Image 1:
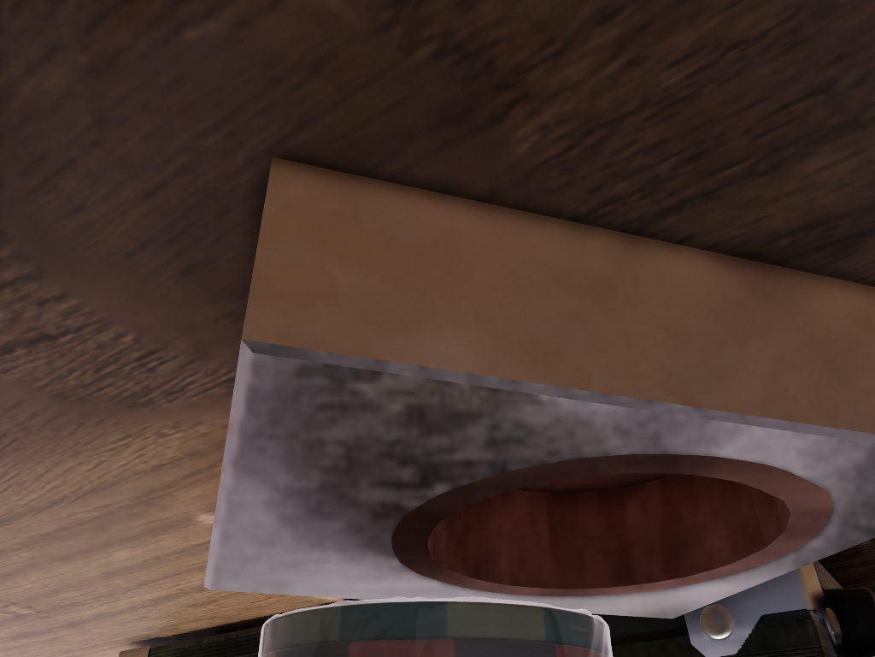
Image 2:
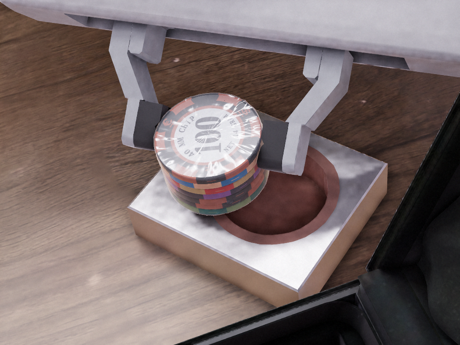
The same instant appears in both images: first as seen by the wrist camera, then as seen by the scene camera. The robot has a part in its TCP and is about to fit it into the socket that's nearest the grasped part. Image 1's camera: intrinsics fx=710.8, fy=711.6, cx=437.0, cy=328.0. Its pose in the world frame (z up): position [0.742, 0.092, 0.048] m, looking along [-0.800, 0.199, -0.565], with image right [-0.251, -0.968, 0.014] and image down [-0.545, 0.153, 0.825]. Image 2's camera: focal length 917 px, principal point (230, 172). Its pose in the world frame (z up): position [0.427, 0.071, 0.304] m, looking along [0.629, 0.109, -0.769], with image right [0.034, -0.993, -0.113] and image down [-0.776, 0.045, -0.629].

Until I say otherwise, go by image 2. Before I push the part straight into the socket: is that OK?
No. Swing the part's tail end 2° right and 3° farther from the camera, pivoting on its leading end. Move the part 2.04 cm right and 0.58 cm closer to the camera. Then slide it straight in.
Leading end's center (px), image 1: (435, 623)
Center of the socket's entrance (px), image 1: (602, 542)
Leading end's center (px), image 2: (217, 172)
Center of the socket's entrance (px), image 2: (273, 189)
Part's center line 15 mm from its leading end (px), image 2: (211, 149)
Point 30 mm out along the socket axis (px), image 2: (266, 139)
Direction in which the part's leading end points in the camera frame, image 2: [0.14, 0.58, 0.80]
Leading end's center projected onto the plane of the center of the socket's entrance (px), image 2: (220, 186)
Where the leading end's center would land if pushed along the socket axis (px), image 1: (434, 551)
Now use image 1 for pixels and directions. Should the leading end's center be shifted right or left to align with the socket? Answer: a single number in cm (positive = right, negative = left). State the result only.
+2.12
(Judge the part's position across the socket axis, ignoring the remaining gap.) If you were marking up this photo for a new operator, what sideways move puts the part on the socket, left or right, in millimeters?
Right, 21.2 mm
